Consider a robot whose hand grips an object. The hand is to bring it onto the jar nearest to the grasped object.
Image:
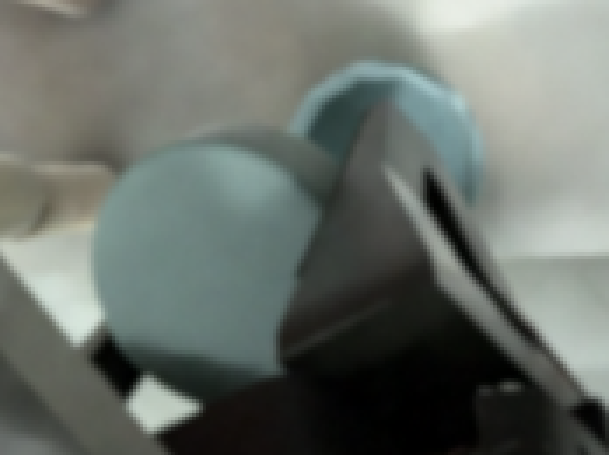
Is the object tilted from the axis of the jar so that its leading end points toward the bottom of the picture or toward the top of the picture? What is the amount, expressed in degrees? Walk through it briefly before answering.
Leading end at [254, 251]
10 mm back along its center line: [229, 270]
If it were straight, that would be at [240, 257]
The difference has a component of 13.8 px toward the bottom of the picture
At about 6.69 px/mm, that's 13.8 / 6.69 = 2.1 mm
Its tail end leans asin(2.1 / 10) = 12° that way, so its leading end points toward the top of the picture
Answer: up, 12 degrees

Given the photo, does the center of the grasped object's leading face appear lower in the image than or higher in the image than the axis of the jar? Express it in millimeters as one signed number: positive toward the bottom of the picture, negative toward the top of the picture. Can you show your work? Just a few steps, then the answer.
Leading end at [254, 251], jar at [377, 161]
Gap along the axis ≈ 34.3 mm
Pushed straight on, it lands at [291, 234]
Its miss has a component of 75.2 px toward the bottom of the picture
Scale that way ≈ 5.35 px/mm
Offset = 75.2 / 5.35 = 14.1 mm
Answer: 14.1

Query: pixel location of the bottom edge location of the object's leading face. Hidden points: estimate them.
[263, 374]

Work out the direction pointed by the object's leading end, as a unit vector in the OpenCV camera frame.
[0.41, -0.30, 0.86]
